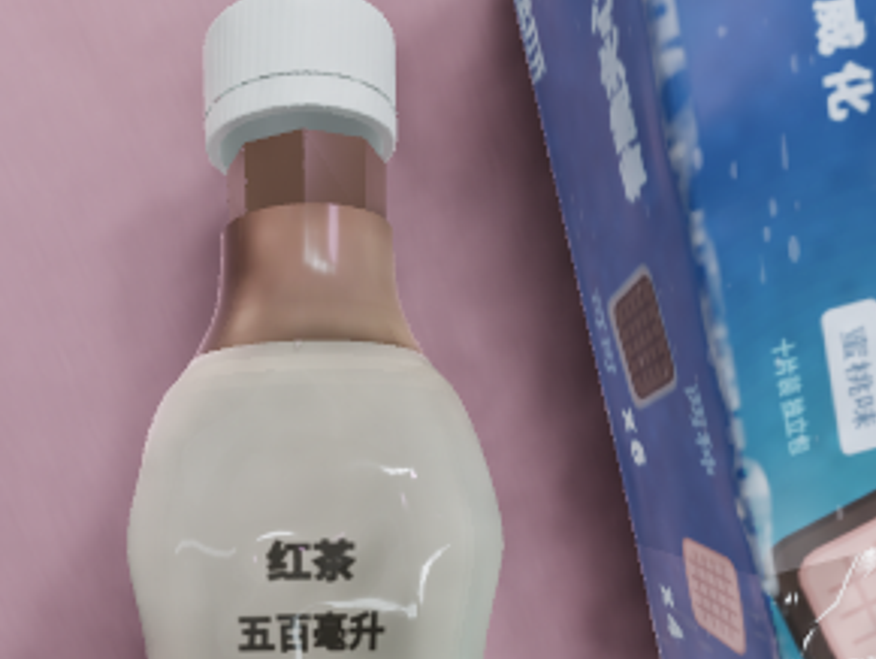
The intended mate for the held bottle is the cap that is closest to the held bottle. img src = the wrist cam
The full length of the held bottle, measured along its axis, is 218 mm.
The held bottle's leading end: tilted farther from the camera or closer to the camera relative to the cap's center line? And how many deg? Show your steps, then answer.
If it were straight, the held bottle would be seen about 68° from end-on
It's seen about 67° from end-on
Its back end leans 68 - 67 = 1° closer to the camera, so its leading end points farther from the camera
Final answer: 1° farther
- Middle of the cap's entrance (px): (300, 152)
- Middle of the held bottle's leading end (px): (306, 167)
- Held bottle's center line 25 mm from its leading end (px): (308, 329)
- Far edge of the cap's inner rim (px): (301, 186)
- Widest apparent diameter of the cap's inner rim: 165 px
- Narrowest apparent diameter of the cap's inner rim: 74 px
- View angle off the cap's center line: 68°
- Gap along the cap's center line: 3.0 mm
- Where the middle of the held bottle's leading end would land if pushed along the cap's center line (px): (305, 146)
